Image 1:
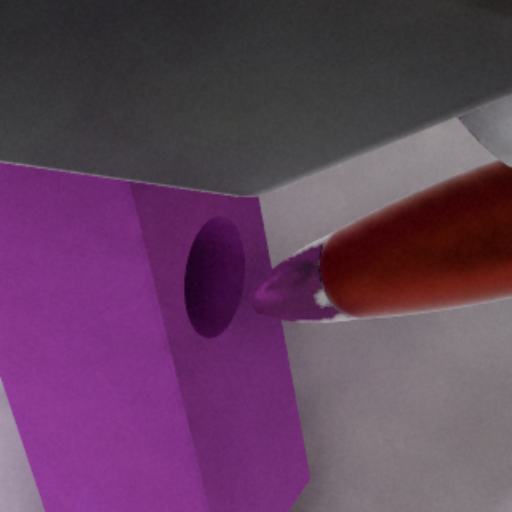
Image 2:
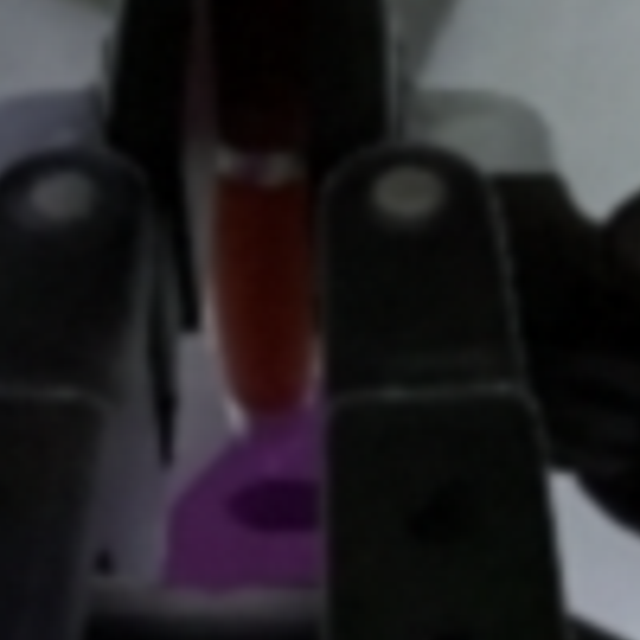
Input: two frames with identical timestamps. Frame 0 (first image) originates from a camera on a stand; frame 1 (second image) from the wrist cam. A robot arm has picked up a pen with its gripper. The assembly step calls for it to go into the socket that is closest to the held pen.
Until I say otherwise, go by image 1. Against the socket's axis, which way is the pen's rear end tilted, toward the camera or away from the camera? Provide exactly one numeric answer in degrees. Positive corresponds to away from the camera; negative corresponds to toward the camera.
-23

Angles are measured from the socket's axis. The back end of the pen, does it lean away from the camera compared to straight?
No

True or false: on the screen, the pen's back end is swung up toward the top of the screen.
True

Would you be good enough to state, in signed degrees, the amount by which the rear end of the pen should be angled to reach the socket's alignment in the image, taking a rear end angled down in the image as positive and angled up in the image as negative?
+15°

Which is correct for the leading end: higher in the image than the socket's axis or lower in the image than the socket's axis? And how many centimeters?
lower, 0.20 cm

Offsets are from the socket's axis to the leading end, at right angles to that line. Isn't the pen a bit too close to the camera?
No
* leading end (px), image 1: (260, 300)
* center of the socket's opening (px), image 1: (215, 277)
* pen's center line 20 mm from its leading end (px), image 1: (385, 265)
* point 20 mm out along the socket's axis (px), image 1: (379, 295)
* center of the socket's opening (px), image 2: (287, 505)
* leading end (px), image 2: (271, 461)
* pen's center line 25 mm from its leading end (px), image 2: (270, 328)
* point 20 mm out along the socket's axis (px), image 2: (288, 353)
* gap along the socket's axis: 0.29 cm
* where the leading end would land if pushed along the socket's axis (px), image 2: (271, 481)
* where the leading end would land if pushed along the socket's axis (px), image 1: (238, 297)
